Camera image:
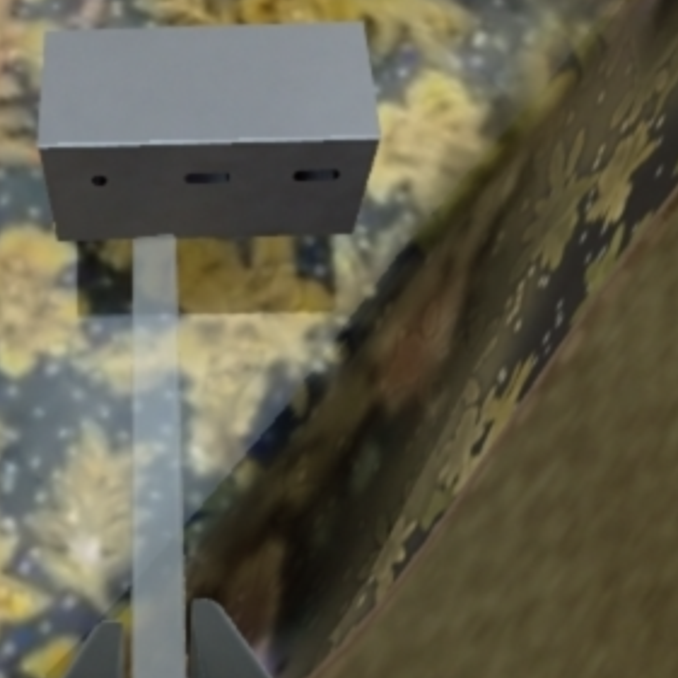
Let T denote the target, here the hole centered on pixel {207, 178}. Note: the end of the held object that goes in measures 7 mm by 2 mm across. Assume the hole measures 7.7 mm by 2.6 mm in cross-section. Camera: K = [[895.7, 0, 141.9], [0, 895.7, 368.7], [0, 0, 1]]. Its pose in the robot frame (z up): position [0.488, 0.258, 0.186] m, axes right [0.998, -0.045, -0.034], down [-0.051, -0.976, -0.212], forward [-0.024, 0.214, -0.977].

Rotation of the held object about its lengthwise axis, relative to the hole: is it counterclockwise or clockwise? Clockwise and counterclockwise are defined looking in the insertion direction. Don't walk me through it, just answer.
counterclockwise
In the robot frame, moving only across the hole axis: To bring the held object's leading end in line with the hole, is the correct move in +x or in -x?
+x
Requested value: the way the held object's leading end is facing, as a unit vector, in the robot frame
[0.03, 0.97, -0.25]
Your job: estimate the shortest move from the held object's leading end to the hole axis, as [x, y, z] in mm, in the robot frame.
[9.0, -0.3, -0.1]
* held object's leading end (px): (154, 238)
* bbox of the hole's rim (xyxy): [184, 172, 230, 183]
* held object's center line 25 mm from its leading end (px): (156, 377)
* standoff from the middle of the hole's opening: 11.9 mm
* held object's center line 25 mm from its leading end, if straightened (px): (155, 377)
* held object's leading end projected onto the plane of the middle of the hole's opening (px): (153, 179)
